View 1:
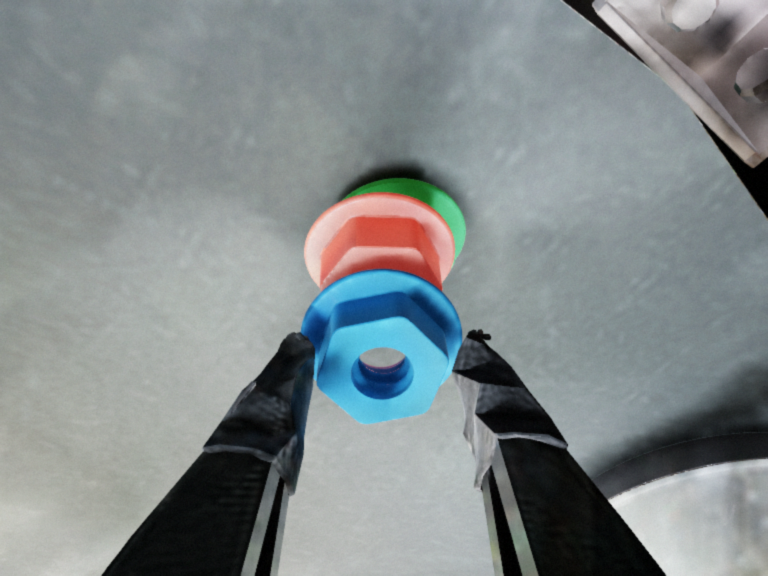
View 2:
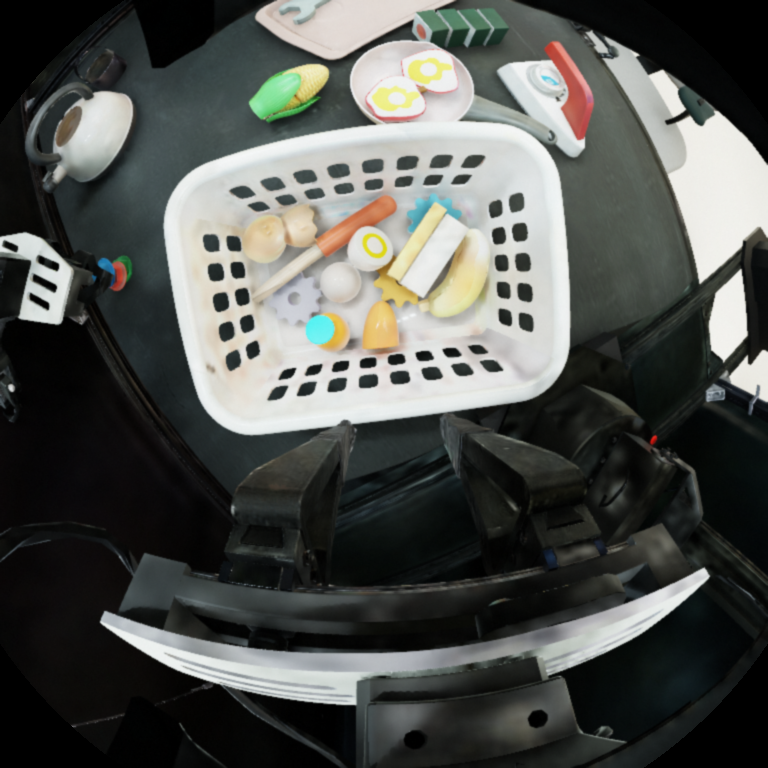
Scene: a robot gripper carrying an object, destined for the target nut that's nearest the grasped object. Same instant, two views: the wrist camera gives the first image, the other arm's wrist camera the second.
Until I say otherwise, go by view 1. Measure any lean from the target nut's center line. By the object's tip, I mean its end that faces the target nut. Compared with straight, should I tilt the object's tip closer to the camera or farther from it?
Closer to the camera.

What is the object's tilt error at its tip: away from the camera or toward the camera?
The tip is off by 17° away from the camera.

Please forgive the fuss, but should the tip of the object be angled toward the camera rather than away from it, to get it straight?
Yes

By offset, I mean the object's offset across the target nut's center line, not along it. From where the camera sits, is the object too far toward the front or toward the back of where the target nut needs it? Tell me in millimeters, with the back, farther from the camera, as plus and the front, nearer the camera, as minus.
+5.9 mm

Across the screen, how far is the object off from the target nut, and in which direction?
0.6 mm to the left
